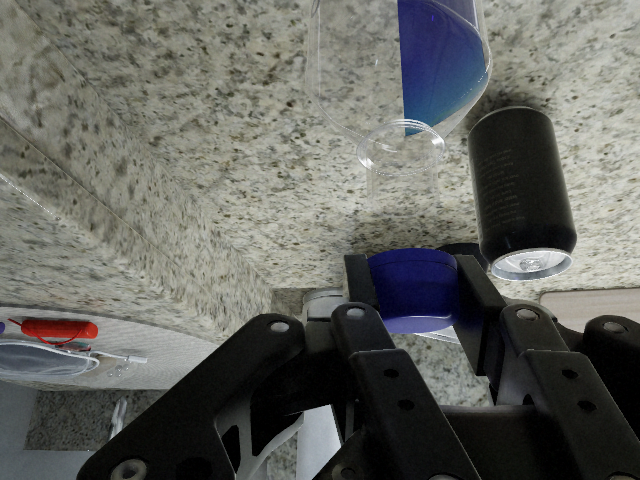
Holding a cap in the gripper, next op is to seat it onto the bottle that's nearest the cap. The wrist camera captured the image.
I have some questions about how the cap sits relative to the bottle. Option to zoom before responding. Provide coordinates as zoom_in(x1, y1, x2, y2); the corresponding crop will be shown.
zoom_in(280, 110, 550, 380)
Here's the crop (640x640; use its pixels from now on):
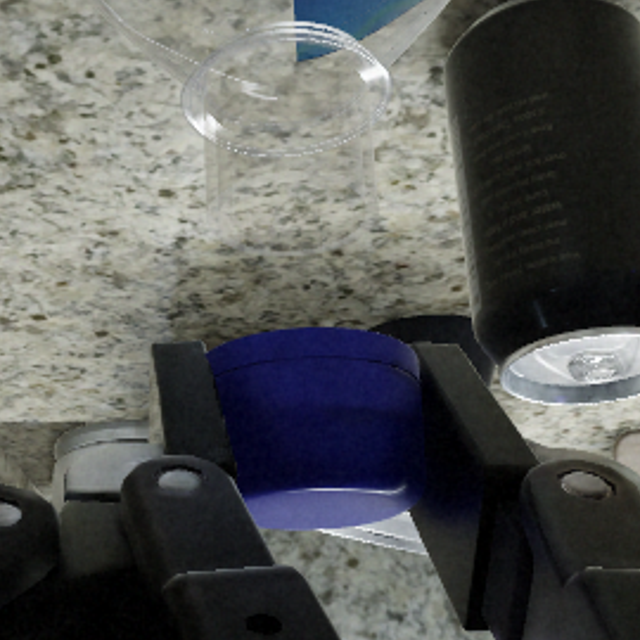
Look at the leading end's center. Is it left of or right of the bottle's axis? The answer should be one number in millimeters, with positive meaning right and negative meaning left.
0.6
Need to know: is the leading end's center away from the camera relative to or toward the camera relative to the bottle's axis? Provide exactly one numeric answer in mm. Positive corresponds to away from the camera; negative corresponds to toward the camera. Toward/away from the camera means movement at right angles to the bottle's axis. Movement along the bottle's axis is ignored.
-3.9
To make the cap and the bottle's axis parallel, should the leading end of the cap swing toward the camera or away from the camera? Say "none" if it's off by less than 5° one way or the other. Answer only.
none
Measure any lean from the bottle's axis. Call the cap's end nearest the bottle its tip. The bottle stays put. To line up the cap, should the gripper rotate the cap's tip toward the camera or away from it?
Rotate the tip 3° away from the camera.
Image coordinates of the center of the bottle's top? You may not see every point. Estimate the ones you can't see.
(291, 216)
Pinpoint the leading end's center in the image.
(304, 366)
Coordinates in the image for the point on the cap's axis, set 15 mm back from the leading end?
(311, 474)
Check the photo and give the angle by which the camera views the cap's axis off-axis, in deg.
71°
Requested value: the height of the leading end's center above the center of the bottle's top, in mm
25.7 mm
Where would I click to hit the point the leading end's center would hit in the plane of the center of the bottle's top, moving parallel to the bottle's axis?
(295, 202)
